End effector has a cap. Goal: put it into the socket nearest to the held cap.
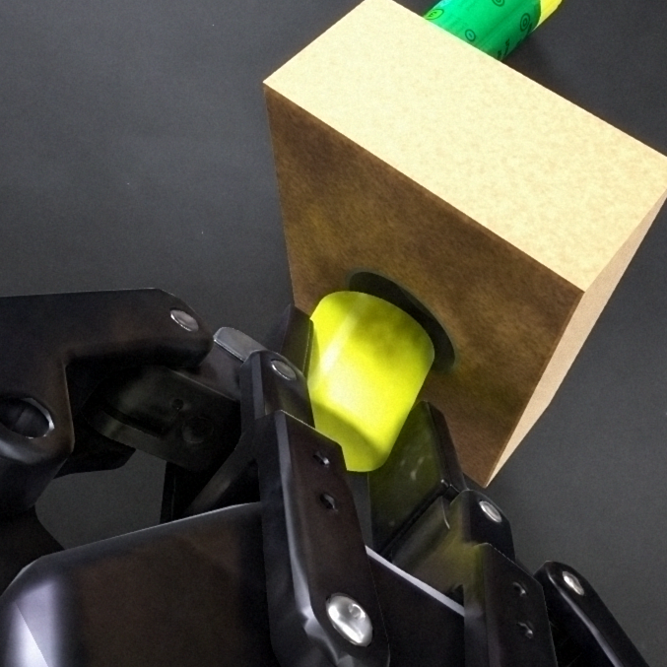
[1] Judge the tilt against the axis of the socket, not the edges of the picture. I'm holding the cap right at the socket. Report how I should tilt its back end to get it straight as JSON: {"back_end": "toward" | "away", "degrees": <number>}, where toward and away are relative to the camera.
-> {"back_end": "away", "degrees": 10}
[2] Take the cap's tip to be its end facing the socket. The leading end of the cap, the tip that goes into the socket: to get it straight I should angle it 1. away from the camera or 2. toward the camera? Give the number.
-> 2
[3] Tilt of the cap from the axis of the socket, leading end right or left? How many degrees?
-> left, 13 deg
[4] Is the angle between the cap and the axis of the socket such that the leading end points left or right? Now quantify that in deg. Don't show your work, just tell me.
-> left, 13 deg
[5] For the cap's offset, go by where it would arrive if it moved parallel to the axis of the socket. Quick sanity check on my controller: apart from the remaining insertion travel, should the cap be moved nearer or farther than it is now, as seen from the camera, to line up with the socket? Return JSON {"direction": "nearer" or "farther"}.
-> {"direction": "nearer"}
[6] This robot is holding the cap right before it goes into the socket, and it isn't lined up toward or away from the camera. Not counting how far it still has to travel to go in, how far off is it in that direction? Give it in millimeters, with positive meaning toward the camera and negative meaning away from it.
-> -5 mm
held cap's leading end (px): (375, 334)
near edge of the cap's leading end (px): (397, 306)
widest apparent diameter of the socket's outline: 134 px
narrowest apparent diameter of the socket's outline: 53 px
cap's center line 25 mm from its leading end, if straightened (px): (305, 409)
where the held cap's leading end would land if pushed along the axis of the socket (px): (386, 321)
